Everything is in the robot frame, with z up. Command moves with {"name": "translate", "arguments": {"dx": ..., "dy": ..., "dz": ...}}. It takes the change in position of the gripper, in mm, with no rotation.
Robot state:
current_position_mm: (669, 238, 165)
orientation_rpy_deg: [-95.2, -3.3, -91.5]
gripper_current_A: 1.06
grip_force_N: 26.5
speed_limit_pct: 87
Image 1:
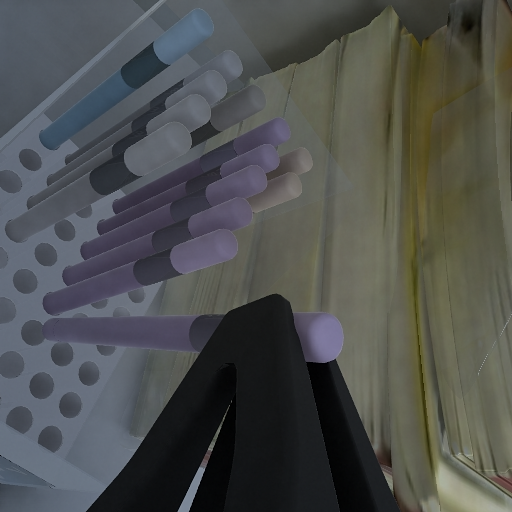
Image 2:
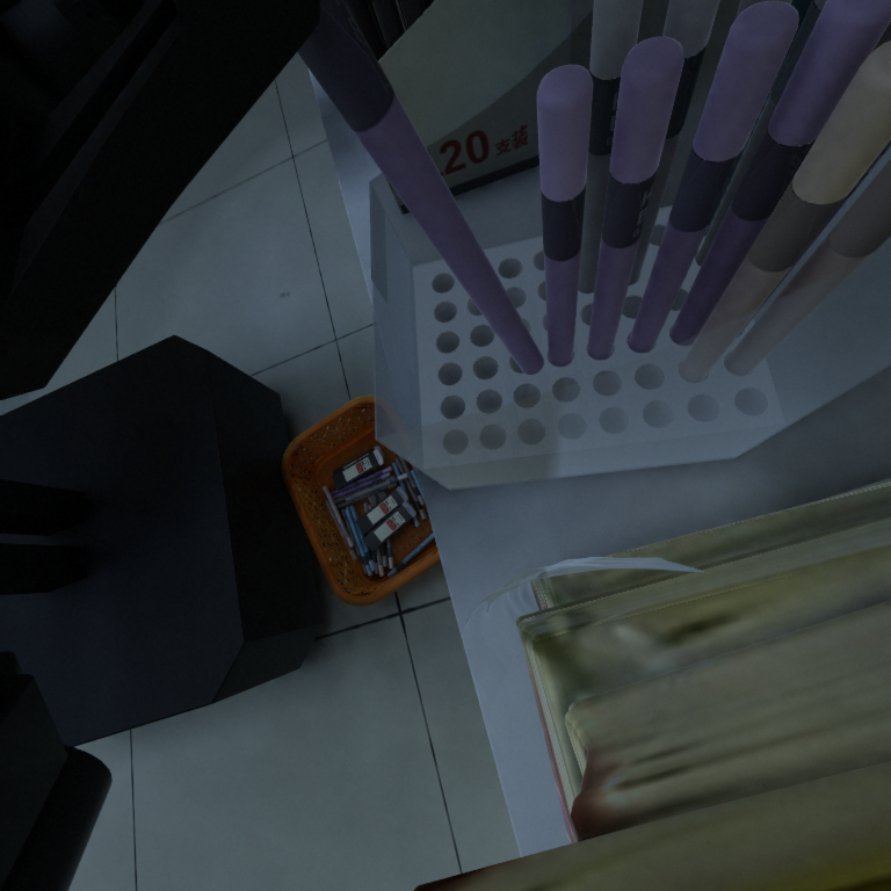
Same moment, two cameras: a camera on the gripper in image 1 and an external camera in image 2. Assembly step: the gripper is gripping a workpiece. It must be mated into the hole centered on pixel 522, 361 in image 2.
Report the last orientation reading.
[-95.2, -3.3, -91.5]

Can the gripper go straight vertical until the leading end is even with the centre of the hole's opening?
{"name": "translate", "arguments": {"dx": 0, "dy": 0, "dz": -3}}

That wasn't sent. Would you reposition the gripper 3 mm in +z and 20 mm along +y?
{"name": "translate", "arguments": {"dx": 0, "dy": 20, "dz": 3}}
